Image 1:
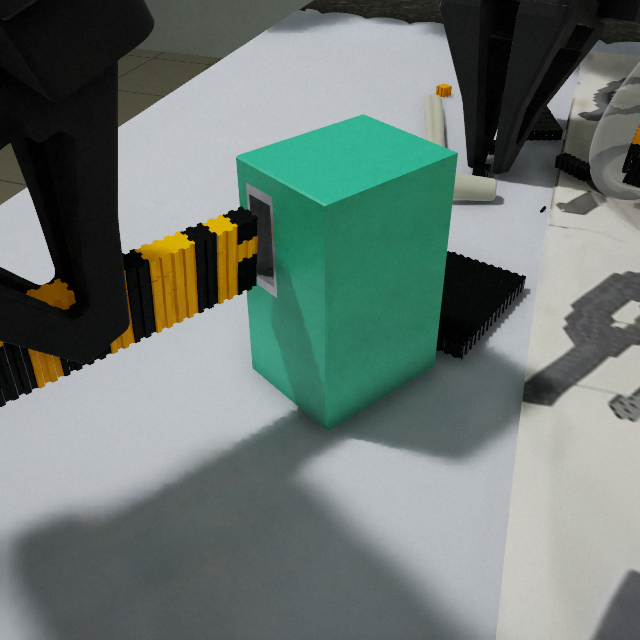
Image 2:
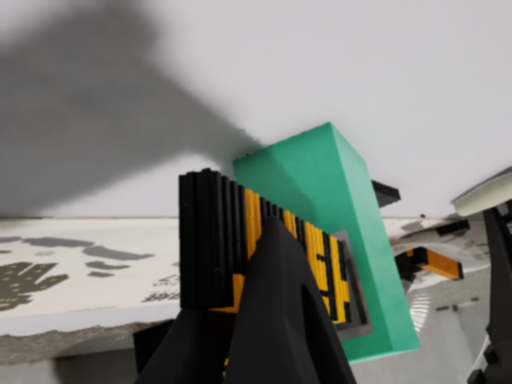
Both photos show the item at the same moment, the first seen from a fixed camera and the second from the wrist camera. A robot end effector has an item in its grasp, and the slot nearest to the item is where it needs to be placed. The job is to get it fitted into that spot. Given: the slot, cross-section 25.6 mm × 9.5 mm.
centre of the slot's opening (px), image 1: [261, 241]
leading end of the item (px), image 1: [250, 246]
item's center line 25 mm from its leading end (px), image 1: [170, 281]
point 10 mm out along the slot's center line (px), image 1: [231, 254]
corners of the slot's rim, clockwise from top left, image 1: [248, 193], [270, 205], [274, 287], [254, 274]
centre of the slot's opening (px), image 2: [341, 284]
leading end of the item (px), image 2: [337, 283]
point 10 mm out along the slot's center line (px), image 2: [331, 281]
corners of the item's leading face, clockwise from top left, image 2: [322, 246], [344, 243], [352, 323], [329, 325]
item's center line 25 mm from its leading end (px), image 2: [306, 273]
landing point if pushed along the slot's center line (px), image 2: [340, 284]
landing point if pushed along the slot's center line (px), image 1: [262, 242]

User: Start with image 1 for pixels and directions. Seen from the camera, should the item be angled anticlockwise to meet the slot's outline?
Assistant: Yes

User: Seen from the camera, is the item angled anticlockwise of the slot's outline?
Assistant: No

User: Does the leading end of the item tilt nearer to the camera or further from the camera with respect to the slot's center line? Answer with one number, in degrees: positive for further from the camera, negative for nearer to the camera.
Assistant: 0

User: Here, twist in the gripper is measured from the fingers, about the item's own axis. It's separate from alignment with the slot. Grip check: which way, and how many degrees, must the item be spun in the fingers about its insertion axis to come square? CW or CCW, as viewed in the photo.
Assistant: CCW 8°

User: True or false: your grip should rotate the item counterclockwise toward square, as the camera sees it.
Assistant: True

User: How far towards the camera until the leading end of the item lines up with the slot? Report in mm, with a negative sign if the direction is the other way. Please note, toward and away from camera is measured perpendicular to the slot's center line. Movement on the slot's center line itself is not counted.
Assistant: -0.1

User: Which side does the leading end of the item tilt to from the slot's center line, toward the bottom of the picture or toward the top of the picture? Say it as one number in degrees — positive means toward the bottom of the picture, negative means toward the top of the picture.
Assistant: -1

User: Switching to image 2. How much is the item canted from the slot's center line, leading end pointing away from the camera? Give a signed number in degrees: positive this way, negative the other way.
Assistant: -1

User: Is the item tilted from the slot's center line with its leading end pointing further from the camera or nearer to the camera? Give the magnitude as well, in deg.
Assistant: 1° nearer
